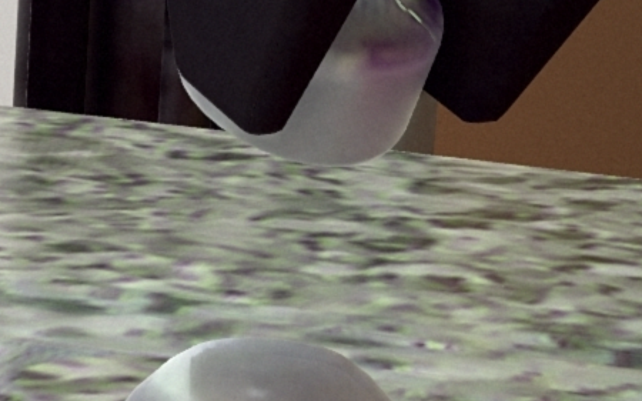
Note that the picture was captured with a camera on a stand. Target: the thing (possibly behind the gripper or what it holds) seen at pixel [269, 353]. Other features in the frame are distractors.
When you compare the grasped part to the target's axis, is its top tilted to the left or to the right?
Right
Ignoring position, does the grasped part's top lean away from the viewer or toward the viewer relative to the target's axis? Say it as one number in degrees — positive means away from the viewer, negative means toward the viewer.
-25
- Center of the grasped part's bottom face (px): (288, 93)
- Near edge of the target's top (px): (267, 377)
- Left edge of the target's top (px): (180, 346)
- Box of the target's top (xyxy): [181, 330, 358, 377]
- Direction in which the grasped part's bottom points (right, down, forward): [-0.26, 0.74, 0.62]
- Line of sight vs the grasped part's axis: 57°
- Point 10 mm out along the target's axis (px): (276, 252)
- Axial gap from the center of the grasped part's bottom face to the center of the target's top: 25.5 mm
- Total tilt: 29°
